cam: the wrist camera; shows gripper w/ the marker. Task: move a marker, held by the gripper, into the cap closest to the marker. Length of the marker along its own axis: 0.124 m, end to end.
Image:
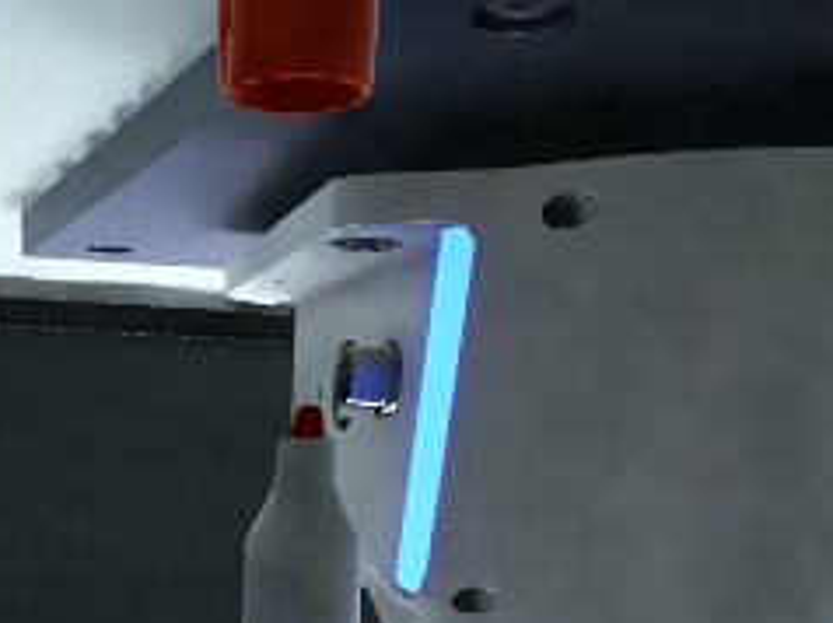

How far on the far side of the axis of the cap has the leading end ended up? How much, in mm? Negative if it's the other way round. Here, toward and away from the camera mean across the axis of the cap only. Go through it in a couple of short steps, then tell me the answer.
Leading end at (309, 404), cap at (297, 94)
Gap along the axis ≈ 34.0 mm
Pushed straight in, it lands at (328, 81)
Its miss has a component of 12.4 px toward the camera
Scale that way ≈ 2.47 px/mm
Offset = 12.4 / 2.47 = 5.0 mm
=> -5.0
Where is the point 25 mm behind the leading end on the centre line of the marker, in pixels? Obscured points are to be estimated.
(300, 614)
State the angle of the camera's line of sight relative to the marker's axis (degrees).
84°
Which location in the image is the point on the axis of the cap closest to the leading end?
(281, 405)
